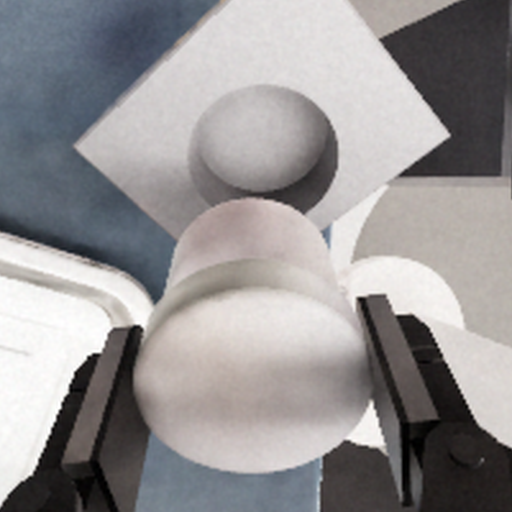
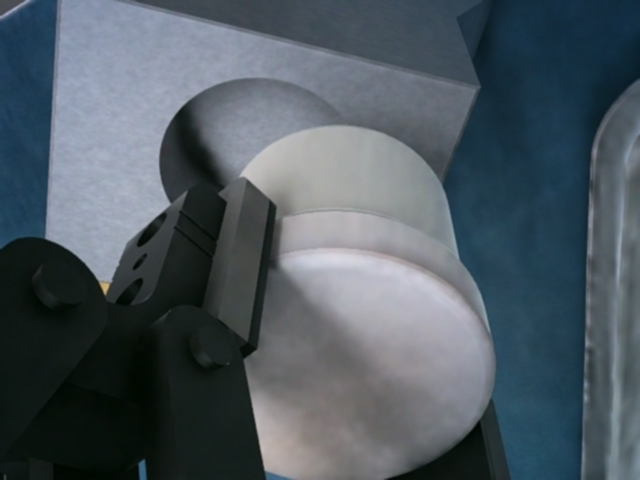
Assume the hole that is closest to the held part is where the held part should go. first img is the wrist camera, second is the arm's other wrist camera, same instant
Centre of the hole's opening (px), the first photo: (263, 159)
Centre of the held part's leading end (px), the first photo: (251, 265)
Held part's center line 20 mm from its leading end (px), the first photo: (252, 306)
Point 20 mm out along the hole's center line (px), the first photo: (265, 183)
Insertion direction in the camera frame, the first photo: [-0.01, -0.41, 0.91]
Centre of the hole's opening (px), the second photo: (261, 173)
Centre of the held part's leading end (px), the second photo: (337, 219)
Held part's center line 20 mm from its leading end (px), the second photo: (336, 275)
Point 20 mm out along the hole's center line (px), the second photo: (254, 215)
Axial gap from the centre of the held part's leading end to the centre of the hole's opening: 34 mm
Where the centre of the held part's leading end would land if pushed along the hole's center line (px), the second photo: (338, 145)
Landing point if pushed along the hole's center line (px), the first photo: (251, 212)
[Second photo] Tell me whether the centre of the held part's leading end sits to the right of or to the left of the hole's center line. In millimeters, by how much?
Right, 19 mm
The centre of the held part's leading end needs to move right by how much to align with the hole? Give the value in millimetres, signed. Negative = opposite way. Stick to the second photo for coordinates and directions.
-19
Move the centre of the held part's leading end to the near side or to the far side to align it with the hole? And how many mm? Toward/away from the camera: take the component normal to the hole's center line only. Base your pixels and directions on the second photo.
Far side, 10 mm
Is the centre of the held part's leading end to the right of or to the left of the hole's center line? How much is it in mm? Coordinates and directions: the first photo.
Left, 5 mm
